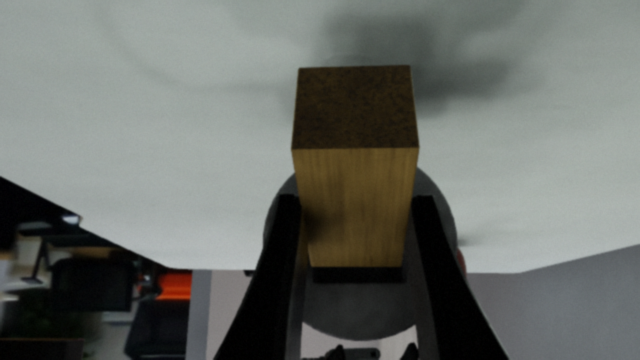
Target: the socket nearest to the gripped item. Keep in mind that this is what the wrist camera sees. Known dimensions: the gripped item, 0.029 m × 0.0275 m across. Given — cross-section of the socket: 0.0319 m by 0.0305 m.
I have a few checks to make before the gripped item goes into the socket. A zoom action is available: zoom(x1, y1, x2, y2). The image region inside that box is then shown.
zoom(130, 40, 450, 360)
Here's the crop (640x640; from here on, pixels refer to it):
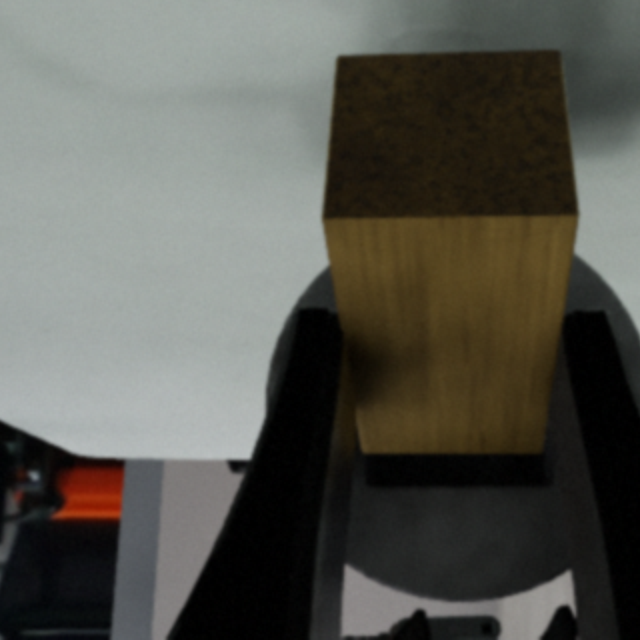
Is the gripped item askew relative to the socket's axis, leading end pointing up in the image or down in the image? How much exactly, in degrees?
20.2° down
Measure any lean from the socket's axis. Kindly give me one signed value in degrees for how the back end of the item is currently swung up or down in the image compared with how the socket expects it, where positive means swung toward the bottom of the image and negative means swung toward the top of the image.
-20.2°
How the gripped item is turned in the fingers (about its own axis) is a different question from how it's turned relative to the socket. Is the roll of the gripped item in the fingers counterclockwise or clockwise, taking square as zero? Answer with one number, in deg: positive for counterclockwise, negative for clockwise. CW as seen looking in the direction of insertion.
-1.0
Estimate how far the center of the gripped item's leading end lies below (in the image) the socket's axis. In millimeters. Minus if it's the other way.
-1.9
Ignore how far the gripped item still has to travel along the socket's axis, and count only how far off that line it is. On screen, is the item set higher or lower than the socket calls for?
higher
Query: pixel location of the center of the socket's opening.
[457, 397]
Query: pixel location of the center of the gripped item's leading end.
[451, 378]
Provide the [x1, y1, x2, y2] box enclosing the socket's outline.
[365, 311, 554, 487]
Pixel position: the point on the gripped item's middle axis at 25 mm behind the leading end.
[450, 291]
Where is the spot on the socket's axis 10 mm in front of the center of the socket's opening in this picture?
[457, 387]
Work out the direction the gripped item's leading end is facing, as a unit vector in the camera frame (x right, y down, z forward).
[0.06, 0.59, 0.80]
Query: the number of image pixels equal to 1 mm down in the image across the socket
5.7
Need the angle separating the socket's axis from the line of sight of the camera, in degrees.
9.5
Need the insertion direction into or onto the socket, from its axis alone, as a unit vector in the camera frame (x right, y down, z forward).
[0.07, 0.28, 0.96]
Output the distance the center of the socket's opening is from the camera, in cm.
17.4 cm
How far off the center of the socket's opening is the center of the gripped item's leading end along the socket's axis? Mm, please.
Unclear from nearly end-on: probably 2 to 21 mm. A look from the side would settle it.
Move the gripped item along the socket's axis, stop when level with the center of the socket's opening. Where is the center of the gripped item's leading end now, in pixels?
[451, 387]
